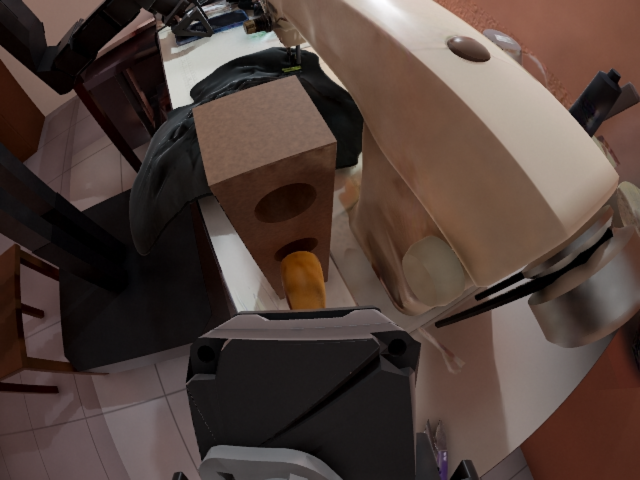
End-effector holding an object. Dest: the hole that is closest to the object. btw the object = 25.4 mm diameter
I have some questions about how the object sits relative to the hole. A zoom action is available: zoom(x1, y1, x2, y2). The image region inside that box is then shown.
zoom(260, 210, 370, 320)
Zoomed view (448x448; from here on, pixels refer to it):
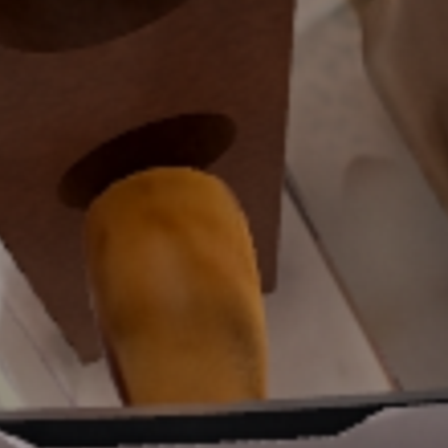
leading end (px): (154, 180)
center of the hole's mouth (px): (147, 163)
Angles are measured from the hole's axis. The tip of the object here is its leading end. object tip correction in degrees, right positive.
-11
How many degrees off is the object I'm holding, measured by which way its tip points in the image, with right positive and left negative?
11°
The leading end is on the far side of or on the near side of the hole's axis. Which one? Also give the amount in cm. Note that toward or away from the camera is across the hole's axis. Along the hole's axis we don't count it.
0.24 cm to the near side
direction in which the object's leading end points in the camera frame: [-0.20, -0.90, 0.38]
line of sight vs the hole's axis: 69°
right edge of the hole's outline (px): (237, 126)
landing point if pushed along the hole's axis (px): (145, 158)
